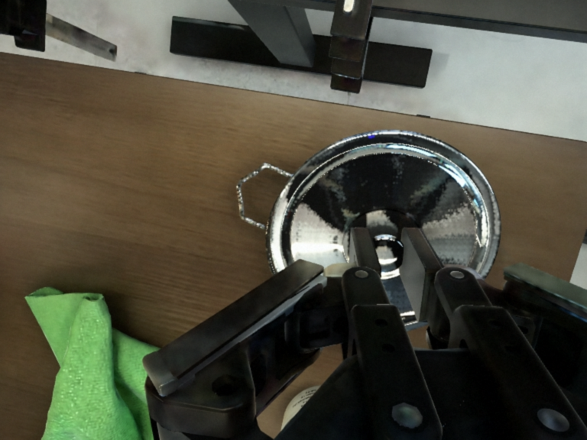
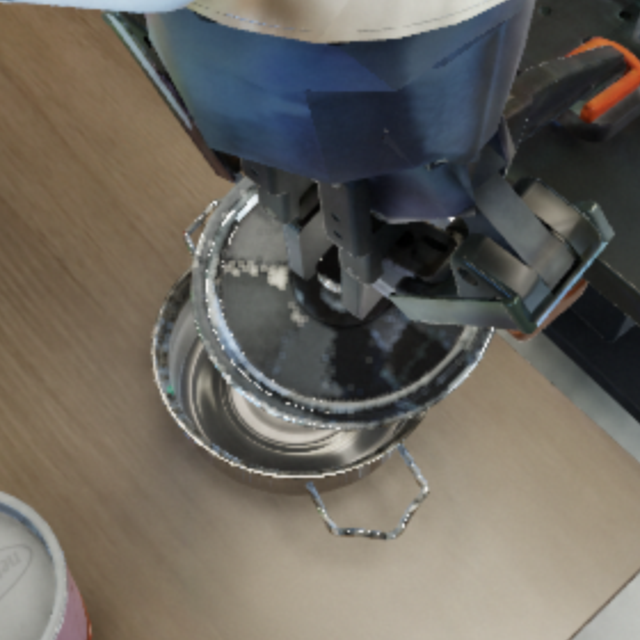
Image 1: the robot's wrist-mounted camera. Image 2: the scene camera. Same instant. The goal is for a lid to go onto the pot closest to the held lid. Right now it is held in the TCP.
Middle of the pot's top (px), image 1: (356, 245)
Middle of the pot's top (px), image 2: (297, 344)
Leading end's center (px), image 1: (381, 241)

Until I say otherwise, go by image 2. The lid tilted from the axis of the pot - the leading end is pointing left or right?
Right

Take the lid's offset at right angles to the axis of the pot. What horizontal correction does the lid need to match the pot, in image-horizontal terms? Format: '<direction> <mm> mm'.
left 14.2 mm
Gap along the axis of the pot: 36.3 mm
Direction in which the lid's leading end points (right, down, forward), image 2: [0.07, 0.34, 0.94]
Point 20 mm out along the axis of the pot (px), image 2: (299, 313)
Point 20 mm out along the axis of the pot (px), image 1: (357, 255)
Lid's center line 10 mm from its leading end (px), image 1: (383, 252)
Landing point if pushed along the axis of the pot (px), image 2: (339, 339)

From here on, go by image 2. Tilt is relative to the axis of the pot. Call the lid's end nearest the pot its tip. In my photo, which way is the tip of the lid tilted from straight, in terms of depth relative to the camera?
Away from the camera

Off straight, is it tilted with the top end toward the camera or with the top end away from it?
Top toward

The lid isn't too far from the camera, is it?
Yes, it is.
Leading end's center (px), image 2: (346, 280)
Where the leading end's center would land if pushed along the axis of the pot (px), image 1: (374, 225)
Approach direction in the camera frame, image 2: [-0.05, 0.53, 0.85]

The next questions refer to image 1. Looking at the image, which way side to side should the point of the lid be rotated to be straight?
Right

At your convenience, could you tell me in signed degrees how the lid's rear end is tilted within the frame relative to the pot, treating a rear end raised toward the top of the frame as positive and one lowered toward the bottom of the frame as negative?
-13°

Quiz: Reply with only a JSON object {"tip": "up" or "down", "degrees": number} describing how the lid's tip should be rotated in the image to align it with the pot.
{"tip": "down", "degrees": 13}

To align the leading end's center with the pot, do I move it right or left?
Left
